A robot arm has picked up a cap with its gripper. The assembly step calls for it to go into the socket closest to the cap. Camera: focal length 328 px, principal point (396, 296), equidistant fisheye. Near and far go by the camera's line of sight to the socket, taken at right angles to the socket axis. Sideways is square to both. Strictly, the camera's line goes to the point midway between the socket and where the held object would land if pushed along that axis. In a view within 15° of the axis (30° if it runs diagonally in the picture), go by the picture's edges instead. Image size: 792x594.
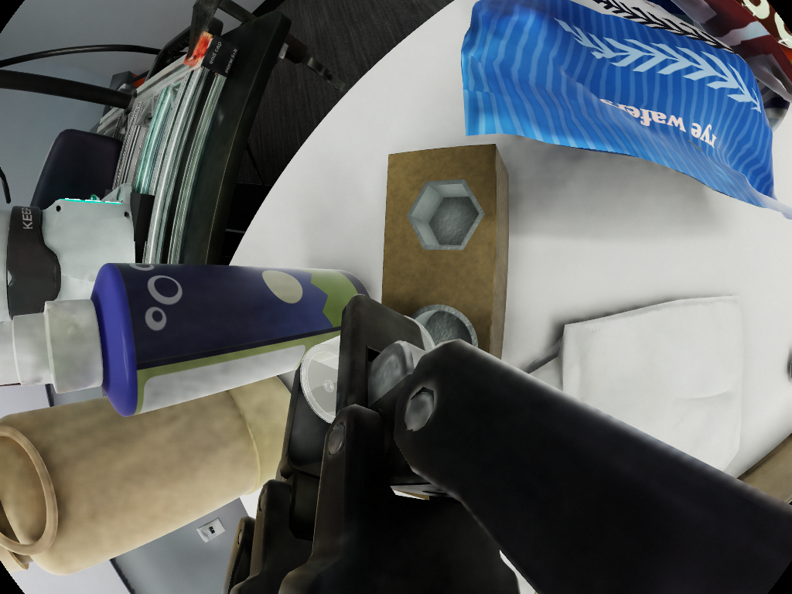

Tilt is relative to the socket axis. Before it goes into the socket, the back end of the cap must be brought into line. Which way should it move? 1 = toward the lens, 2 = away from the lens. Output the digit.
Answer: 1
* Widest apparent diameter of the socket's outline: 71 px
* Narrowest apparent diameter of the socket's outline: 66 px
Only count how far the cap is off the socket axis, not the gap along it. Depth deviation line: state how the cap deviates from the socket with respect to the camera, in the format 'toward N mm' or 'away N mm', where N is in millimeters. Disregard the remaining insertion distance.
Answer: away 1.7 mm
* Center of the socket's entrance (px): (437, 345)
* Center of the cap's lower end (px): (399, 356)
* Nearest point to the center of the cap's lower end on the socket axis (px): (406, 361)
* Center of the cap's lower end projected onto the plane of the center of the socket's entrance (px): (431, 341)
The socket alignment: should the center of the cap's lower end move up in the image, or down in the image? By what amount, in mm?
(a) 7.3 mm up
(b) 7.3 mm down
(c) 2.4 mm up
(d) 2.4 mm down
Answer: d
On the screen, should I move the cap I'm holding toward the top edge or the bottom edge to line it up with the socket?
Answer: bottom
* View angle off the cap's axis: 34°
